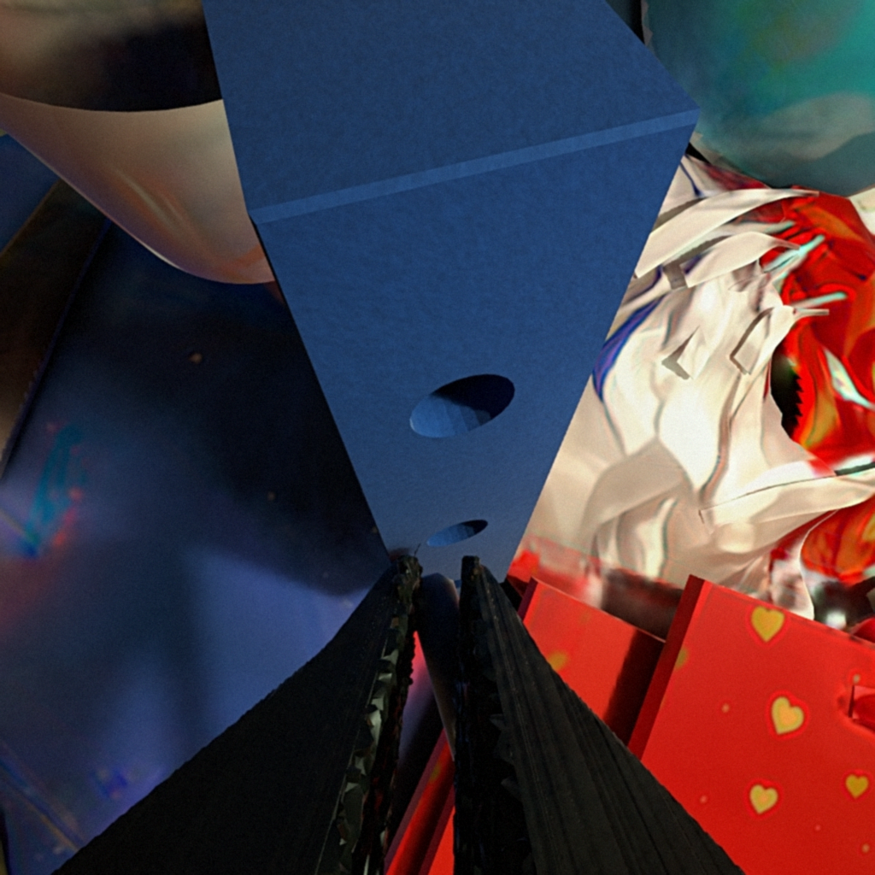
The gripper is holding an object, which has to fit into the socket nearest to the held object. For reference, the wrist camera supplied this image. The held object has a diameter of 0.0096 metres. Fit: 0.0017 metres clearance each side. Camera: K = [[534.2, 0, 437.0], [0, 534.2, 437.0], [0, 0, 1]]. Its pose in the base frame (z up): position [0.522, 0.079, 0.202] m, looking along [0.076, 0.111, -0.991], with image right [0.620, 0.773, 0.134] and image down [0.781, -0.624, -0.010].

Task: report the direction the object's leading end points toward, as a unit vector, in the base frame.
[-0.91, 0.38, -0.18]

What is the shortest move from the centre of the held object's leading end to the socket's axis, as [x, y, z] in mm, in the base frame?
[3.4, 7.9, 0.0]

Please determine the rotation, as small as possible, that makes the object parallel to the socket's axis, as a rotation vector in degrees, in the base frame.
[-7, -16, 0]

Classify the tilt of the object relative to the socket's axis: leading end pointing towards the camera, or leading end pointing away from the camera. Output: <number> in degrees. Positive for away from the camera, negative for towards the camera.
-17

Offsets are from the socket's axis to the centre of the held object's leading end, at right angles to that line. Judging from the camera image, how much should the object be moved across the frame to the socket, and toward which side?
8.6 mm toward the right

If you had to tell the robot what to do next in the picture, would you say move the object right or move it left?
I'd say move it right.
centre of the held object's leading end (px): (426, 576)
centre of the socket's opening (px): (457, 533)
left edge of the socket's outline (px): (427, 543)
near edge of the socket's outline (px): (456, 524)
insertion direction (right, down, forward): [-0.30, -0.85, 0.44]
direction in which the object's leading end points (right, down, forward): [-0.29, -0.94, 0.15]
